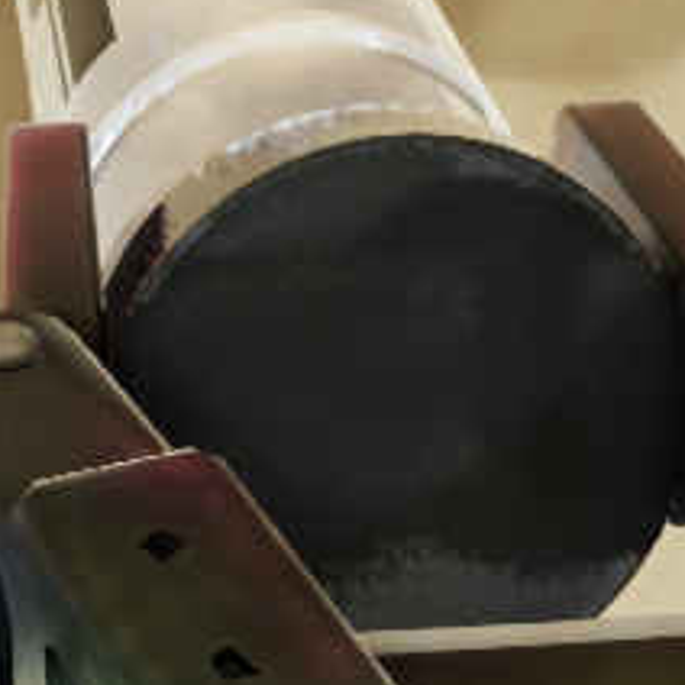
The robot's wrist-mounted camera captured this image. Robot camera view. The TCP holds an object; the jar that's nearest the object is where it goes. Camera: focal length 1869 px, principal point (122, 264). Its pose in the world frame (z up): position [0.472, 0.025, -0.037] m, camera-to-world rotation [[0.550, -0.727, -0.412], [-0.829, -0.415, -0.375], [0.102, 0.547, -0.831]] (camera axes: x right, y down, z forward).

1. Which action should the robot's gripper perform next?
Swing the object's tail end 6° to the left and 18° away from the viewer, pivoting on its leading end. Move the object 2 mm to the left. Then push it straight on.
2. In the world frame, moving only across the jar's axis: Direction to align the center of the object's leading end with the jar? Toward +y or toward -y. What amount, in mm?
+y, 1 mm
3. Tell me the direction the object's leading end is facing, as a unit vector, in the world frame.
[-0.26, -0.18, -0.95]
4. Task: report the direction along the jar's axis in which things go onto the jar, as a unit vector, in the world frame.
[0.00, 0.00, -1.00]
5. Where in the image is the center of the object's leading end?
(364, 381)
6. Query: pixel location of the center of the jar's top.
(322, 320)
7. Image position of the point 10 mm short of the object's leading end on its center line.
(394, 424)
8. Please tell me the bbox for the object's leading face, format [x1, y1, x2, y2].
[84, 103, 636, 638]
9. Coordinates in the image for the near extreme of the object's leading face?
(268, 125)
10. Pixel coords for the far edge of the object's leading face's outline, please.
(453, 617)
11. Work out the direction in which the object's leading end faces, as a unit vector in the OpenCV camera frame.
[-0.09, -0.26, 0.96]
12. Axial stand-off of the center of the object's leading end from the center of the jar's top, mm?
10 mm
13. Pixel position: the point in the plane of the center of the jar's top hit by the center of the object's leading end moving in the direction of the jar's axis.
(339, 308)
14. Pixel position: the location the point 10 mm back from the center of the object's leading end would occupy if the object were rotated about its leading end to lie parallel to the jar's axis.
(393, 461)
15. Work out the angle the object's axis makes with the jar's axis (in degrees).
18°
